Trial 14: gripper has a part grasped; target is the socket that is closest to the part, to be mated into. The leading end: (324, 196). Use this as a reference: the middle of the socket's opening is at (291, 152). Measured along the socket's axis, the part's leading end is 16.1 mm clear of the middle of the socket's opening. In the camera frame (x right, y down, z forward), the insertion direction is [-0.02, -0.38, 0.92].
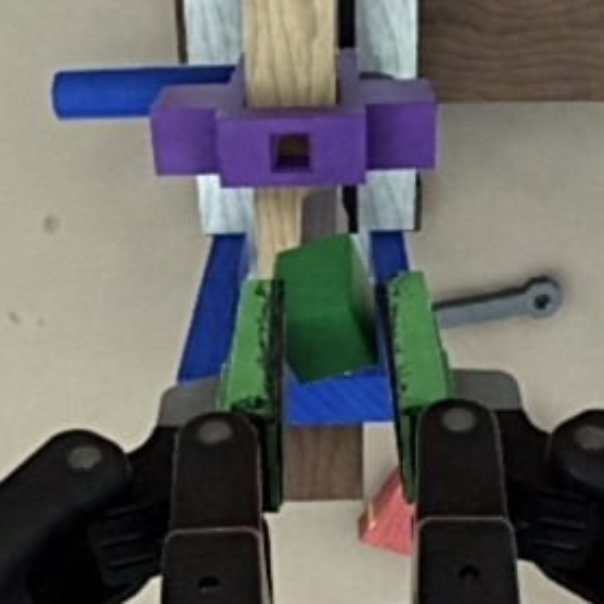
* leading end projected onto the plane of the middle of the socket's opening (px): (324, 169)
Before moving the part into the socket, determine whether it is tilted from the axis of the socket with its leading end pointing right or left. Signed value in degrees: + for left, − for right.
0
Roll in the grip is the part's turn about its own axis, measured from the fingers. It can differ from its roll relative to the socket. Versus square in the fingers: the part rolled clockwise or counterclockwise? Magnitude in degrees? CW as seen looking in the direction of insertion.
counterclockwise, 19°
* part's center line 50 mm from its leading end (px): (323, 343)
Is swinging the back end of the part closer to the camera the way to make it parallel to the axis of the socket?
yes
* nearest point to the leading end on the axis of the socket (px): (288, 178)
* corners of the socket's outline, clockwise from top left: (270, 135), (309, 133), (311, 170), (272, 171)
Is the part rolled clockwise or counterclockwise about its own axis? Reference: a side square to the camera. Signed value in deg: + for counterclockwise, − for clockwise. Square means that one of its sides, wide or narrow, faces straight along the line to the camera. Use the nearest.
21
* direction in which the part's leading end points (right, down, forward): [-0.02, -0.50, 0.87]
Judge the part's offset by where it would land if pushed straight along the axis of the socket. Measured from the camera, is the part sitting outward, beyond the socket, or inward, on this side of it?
Outward
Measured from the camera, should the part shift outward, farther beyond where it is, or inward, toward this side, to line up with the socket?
Inward
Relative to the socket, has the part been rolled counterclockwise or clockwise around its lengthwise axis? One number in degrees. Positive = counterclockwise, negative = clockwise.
19
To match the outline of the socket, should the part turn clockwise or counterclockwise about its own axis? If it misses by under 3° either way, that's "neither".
clockwise
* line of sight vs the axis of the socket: 21°
